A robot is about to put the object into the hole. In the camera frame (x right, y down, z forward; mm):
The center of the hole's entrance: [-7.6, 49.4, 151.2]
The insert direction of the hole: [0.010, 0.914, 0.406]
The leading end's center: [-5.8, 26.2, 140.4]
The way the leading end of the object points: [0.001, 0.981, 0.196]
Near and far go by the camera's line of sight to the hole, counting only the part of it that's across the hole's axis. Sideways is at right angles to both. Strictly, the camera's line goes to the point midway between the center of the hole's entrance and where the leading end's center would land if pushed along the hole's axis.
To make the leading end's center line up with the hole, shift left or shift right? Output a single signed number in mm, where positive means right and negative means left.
-2.1
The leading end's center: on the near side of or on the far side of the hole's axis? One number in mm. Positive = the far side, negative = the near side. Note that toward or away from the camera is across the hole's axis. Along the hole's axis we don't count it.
-0.5
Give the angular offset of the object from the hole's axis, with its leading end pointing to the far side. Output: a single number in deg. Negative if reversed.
-12.6
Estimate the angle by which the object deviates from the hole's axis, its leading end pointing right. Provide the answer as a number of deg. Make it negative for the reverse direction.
-1.3
